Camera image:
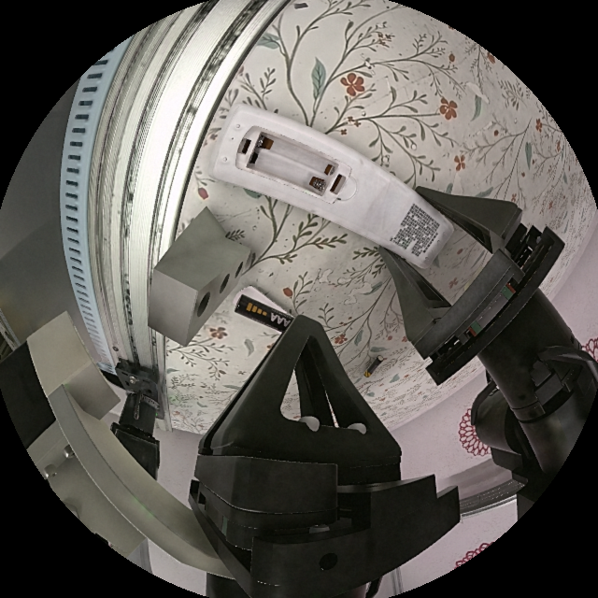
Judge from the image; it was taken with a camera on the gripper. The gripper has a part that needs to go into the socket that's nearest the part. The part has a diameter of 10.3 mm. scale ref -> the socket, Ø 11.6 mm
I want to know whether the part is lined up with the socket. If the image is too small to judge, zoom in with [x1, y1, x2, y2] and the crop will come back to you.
[200, 240, 320, 360]
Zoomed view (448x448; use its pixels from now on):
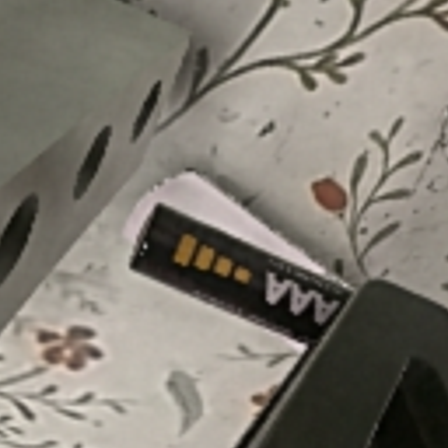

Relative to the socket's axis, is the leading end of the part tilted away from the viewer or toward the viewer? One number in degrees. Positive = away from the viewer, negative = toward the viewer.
-11

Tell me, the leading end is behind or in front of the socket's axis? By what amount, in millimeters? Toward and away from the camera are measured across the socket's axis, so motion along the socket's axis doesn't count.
Unclear from this view: somewhere between 3.0 mm in front and 8.0 mm behind. I'd look again from closer, or from another side.

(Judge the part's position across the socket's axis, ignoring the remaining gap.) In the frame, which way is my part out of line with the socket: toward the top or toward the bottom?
bottom
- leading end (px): (140, 233)
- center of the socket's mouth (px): (92, 163)
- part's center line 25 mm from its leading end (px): (300, 304)
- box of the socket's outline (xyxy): [73, 124, 111, 201]
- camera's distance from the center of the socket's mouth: 11.3 cm
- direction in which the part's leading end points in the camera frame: [-0.85, -0.41, -0.32]
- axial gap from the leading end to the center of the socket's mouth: 10.2 mm
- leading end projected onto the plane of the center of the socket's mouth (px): (74, 203)
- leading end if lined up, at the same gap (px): (158, 193)
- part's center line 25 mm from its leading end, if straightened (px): (305, 308)
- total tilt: 11 degrees
